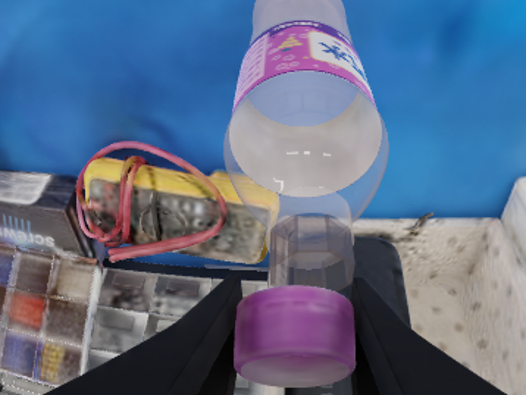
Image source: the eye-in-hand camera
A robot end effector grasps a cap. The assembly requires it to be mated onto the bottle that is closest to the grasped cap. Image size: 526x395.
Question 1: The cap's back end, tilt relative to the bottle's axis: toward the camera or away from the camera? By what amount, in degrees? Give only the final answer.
Away, 5°
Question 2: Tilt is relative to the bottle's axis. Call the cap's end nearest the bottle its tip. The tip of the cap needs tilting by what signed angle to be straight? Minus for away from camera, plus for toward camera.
-5°
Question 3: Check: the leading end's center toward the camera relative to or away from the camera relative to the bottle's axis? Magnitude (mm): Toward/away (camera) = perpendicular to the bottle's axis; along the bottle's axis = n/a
Away, 0.1 mm
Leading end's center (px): [294, 312]
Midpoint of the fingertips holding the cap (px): [296, 293]
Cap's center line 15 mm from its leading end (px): [294, 366]
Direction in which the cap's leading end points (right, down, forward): [0.02, -0.62, 0.79]
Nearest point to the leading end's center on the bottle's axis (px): [313, 311]
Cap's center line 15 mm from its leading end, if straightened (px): [295, 364]
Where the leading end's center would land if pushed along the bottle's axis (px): [294, 276]
